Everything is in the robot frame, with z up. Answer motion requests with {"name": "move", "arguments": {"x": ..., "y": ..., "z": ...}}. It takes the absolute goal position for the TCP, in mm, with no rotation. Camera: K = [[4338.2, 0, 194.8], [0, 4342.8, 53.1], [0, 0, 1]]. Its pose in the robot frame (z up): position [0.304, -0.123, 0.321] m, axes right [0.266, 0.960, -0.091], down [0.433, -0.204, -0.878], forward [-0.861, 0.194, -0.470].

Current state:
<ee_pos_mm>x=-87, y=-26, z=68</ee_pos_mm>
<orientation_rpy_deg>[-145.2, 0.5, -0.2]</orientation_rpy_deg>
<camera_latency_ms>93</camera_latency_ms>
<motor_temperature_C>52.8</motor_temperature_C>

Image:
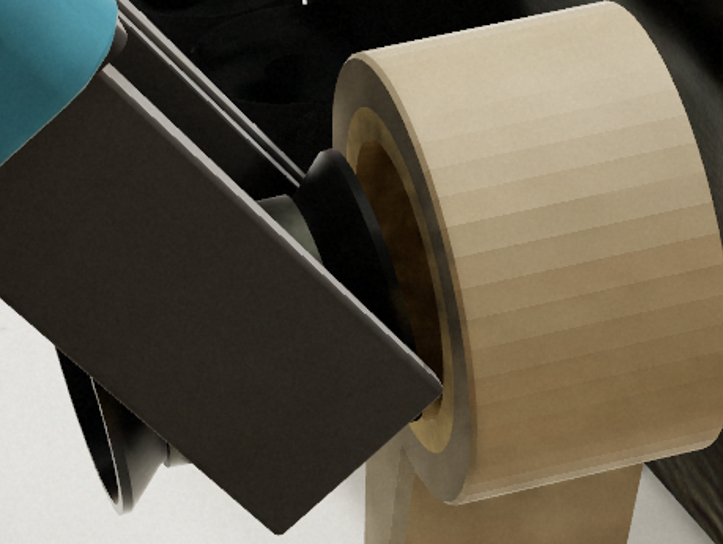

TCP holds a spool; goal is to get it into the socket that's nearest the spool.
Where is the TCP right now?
x=-87, y=-26, z=68
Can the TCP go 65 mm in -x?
{"name": "move", "arguments": {"x": -152, "y": -26, "z": 68}}
